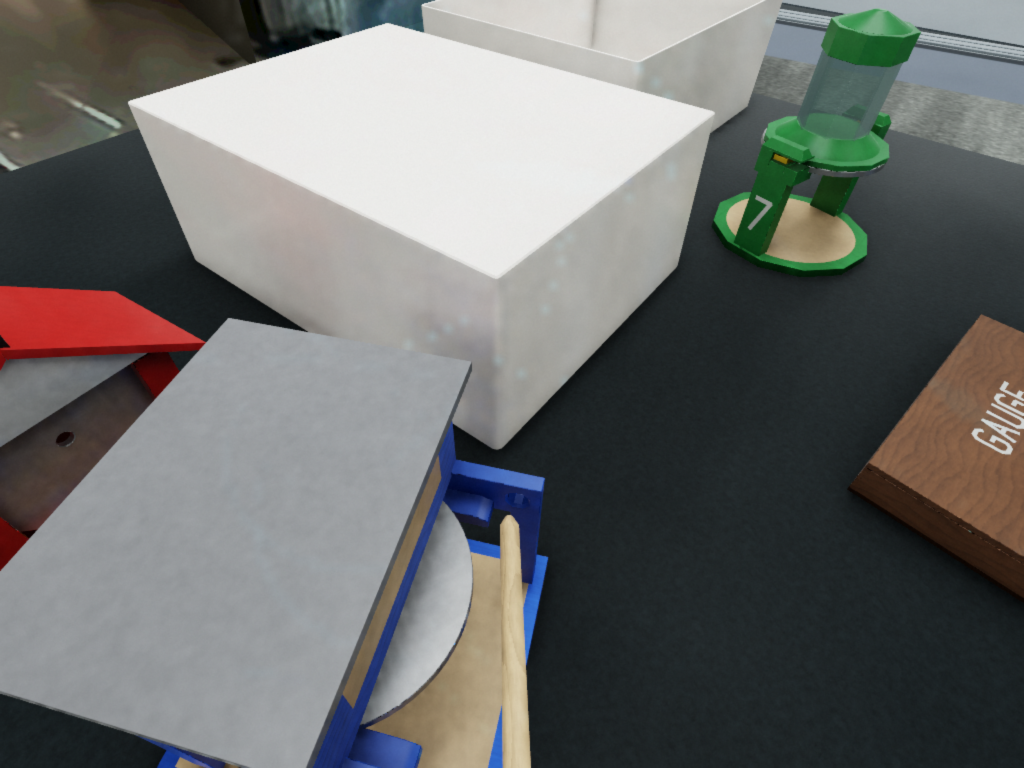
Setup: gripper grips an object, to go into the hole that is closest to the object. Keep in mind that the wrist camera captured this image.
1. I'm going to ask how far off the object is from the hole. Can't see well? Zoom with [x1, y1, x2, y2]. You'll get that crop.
[430, 420, 590, 580]
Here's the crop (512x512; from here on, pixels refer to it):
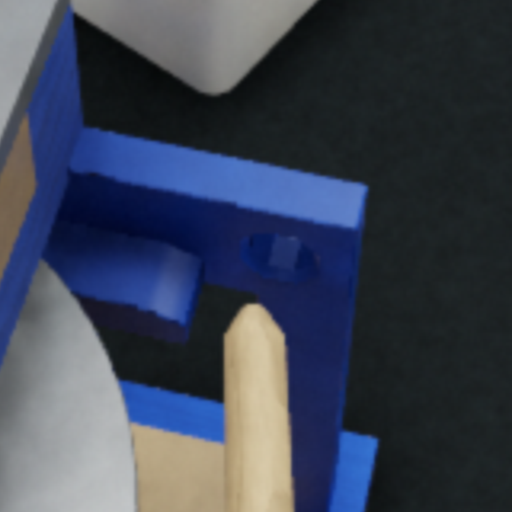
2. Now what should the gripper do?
Tilt the object's tail end 12.4° left and 16.5° farther from the camera, pivoting on its leading end. Move the object 0.2 cm right and 1.0 cm farther from the camera. Then slide it straight in.
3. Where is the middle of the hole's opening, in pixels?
(279, 257)
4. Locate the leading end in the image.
(253, 311)
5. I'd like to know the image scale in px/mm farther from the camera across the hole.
3.6
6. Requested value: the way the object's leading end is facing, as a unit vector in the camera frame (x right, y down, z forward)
[-0.03, -0.54, 0.84]
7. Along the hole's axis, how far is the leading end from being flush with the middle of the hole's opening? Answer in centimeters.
1.5 cm
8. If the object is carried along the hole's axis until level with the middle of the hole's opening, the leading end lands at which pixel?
(277, 219)
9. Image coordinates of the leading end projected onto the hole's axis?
(255, 348)
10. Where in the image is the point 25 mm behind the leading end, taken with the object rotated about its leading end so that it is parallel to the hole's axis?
(206, 484)
